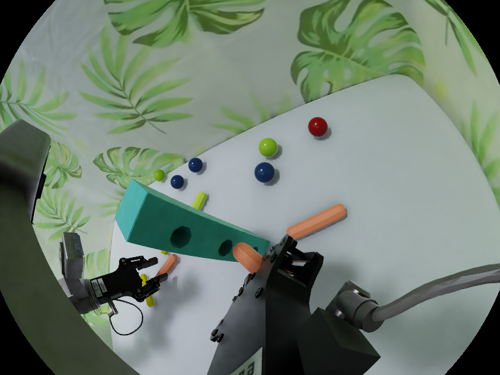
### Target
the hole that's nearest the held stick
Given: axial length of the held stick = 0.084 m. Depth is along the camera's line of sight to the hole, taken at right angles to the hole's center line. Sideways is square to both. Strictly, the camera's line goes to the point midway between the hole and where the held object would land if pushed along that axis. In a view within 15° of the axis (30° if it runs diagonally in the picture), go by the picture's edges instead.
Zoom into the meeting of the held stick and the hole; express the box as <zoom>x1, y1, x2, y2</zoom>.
<zoom>200, 210, 300, 310</zoom>
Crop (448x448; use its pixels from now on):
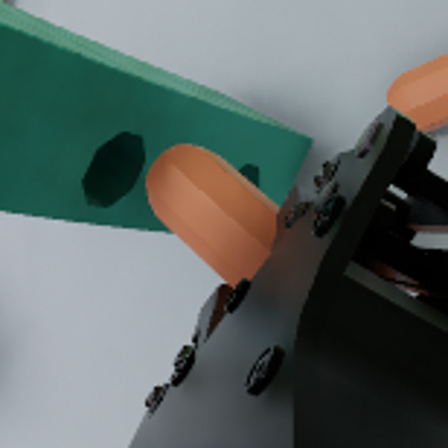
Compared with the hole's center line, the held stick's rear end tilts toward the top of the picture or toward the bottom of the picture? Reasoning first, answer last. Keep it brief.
Leading end at [167, 166]
30 mm back along its center line: [258, 248]
If it were straight, that would be at [269, 226]
The difference has a component of 24.6 px toward the bottom of the picture
At about 4.62 px/mm, that's 24.6 / 4.62 = 5.3 mm
Its rear end leans asin(5.3 / 30) = 10° that way, so its leading end points toward the top of the picture
So: down
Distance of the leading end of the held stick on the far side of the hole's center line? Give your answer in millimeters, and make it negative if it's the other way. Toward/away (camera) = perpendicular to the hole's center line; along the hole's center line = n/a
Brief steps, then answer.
Leading end at [167, 166], hole at [115, 170]
Gap along the axis ≈ 11.1 mm
Pushed straight in, it lands at [134, 146]
Its miss has a component of 3.0 px to the far side
Scale that way ≈ 2.42 px/mm
Offset = 3.0 / 2.42 = 1.2 mm
So: 1.2
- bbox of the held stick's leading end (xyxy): [142, 140, 192, 192]
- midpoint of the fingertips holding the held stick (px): [283, 264]
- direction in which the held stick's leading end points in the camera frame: [-0.68, -0.43, 0.59]
